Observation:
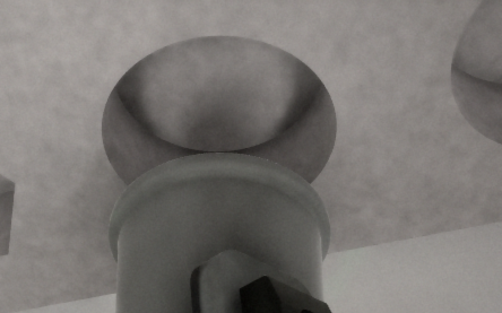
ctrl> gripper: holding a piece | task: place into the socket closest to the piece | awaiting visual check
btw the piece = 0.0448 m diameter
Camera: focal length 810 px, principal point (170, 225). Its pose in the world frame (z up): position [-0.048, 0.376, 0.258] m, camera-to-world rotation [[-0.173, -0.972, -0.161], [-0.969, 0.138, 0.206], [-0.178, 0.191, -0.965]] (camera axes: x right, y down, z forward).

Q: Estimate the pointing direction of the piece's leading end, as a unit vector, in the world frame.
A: [0.59, 0.00, -0.81]

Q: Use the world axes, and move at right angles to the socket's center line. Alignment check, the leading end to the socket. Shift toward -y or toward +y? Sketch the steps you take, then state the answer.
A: Move to the right ≈ 0.0 mm, along [-0.15, -0.98, -0.12]
Move away from the viewer ≈ -9.9 mm, along [-0.80, 0.20, -0.57]
y: 0.0 × -0.98 + -9.9 × 0.2 = -2.0 mm
Final answer: -y

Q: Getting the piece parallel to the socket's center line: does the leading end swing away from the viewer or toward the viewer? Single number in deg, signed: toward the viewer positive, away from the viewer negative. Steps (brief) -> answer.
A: Leading end at (218, 230)
10 mm back along its center line: (218, 267)
If it were straight, that would be at (219, 267)
The difference has a component of 0.4 px away from the viewer
At about 3.36 px/mm, that's 0.4 / 3.36 = 0.1 mm
Its tail end leans asin(0.1 / 10) = 1° that way, so its leading end points toward the viewer
Final answer: -1

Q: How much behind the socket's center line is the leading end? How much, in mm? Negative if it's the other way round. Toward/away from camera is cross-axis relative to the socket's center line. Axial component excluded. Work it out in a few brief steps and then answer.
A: Leading end at (218, 230), socket at (218, 136)
Gap along the axis ≈ 18.0 mm
Pushed straight in, it lands at (218, 171)
Its miss has a component of 34.9 px away from the viewer
Scale that way ≈ 3.52 px/mm
Offset = 34.9 / 3.52 = 9.9 mm
Final answer: 9.9

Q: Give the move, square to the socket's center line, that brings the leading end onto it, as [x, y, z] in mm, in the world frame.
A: [8.0, -2.0, 5.6]

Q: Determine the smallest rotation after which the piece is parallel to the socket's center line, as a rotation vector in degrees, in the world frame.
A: [0, 1, 0]

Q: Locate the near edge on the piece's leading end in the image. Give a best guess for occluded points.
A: (218, 147)

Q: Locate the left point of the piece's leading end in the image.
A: (110, 231)

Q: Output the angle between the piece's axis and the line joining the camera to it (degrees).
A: 47°

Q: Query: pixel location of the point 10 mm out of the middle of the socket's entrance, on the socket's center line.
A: (218, 168)

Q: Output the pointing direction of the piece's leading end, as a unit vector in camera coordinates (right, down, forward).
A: [0.04, -0.72, 0.69]

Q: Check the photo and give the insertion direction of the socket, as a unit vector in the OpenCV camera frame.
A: [0.03, -0.72, 0.70]

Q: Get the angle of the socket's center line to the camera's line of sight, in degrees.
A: 40°
